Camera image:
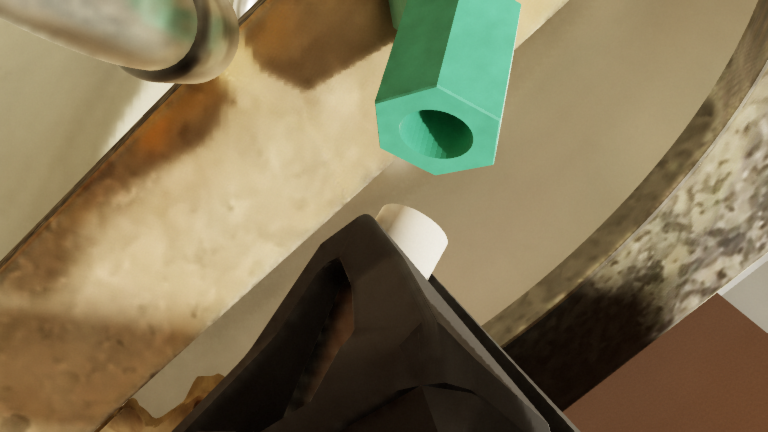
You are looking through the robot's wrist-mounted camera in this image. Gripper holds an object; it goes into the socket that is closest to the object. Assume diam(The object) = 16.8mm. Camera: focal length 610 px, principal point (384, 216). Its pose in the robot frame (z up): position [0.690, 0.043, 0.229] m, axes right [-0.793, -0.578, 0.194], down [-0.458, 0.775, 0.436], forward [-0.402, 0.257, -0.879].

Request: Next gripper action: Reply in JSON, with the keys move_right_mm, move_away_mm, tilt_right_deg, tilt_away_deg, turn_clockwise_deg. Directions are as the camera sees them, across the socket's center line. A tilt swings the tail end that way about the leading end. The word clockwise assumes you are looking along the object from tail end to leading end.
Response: {"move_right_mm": -0.2, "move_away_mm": 0.2, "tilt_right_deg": 15, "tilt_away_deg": -5, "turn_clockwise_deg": 0}

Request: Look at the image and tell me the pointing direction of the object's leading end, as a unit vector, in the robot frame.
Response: [-0.18, -0.78, -0.60]

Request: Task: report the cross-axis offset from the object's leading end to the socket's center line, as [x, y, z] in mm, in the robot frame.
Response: [0.1, 0.2, -0.2]

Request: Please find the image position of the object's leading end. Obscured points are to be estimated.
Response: (414, 227)

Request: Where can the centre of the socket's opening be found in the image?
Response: (435, 135)

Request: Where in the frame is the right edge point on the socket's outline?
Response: (472, 144)

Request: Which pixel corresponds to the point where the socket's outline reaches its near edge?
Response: (441, 111)

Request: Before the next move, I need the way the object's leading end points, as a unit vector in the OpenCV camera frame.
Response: [0.48, -0.78, 0.40]

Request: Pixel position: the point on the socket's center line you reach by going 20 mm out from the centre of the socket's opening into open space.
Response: (419, 201)

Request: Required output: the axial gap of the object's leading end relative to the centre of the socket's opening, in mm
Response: 27

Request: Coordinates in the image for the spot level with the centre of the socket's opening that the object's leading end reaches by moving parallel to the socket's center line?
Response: (436, 135)
